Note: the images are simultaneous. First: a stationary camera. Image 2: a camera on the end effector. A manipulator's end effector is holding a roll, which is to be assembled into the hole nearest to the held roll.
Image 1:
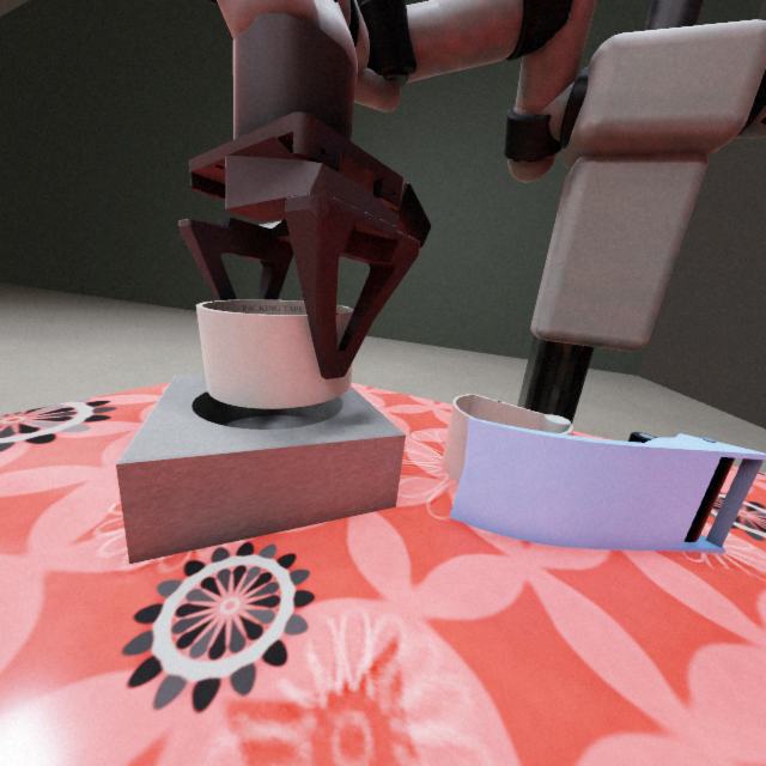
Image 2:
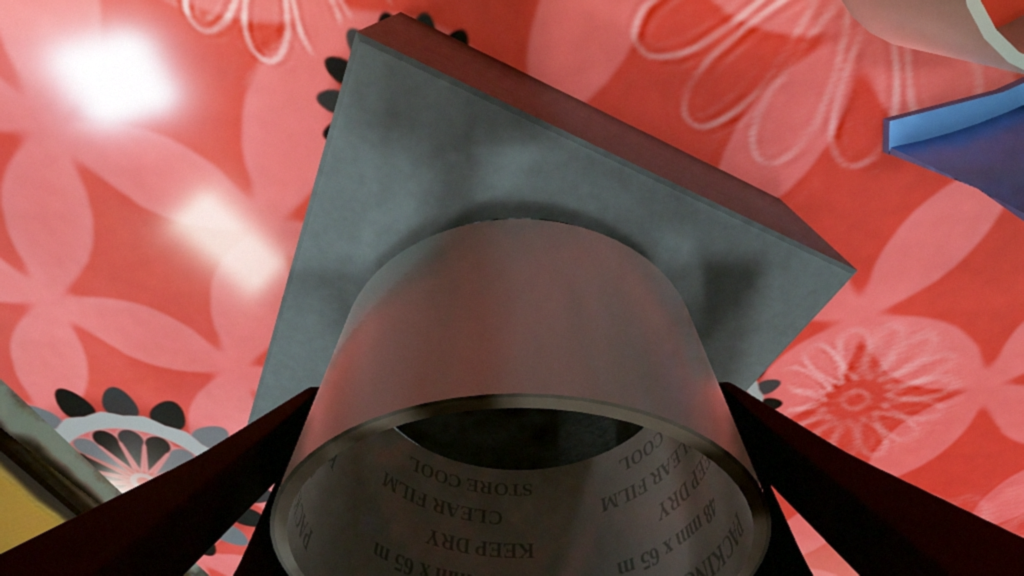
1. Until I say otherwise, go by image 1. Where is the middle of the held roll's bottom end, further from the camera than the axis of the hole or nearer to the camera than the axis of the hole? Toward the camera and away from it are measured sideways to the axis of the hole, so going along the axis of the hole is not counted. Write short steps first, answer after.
Image 1: leading end at [284, 381], hole at [273, 400]
Image 2: leading end at [518, 371], hole at [518, 365]
Let g be the gap along the axis, d the offset away from image 1's camera, and s the offset to the right in image 1
s ≈ 5.9 mm
In image 1 it looks 11.5 mm out along the axis: 0.94 g + 0.33 d - 0.01 s = 11.5
In image 2 it looks -0.1 mm across the axis (right is positive): -0.85 d + 0.53 s = -0.1
Solving: g = 11.0 mm, d = 3.8 mm
So: further
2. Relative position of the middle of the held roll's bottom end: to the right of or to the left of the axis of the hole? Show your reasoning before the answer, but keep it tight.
Leading end at [284, 381], hole at [273, 400]
Gap along the axis ≈ 10.9 mm
Pushed straight in, it lands at [283, 398]
Its miss has a component of 10.2 px to the right
Scale that way ≈ 1.72 px/mm
Offset = 10.2 / 1.72 = 5.9 mm
So: right
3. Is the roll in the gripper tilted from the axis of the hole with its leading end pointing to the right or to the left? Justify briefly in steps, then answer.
Leading end at [284, 381]
30 mm back along its center line: [281, 332]
If it were straight, that would be at [285, 332]
The difference has a component of 3.5 px to the left
At about 1.8 px/mm, that's 3.5 / 1.8 = 1.9 mm
Its back end leans asin(1.9 / 30) = 4° that way, so its leading end points to the right
So: right
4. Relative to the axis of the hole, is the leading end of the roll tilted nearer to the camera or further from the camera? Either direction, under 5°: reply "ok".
ok
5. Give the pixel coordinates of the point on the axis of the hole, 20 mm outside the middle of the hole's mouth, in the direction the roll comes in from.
[274, 368]
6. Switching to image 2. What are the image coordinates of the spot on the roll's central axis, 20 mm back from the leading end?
[518, 440]
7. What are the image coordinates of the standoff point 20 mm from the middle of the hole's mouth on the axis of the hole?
[518, 421]
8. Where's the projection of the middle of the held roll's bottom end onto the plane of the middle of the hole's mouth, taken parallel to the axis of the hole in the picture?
[518, 343]
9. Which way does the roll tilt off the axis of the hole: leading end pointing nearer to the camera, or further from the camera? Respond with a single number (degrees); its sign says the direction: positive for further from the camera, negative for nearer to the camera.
-5
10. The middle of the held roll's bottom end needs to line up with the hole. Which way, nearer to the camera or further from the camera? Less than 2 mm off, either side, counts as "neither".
further
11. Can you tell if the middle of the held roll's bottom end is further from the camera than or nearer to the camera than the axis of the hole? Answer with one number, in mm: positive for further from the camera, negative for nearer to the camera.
-7.0
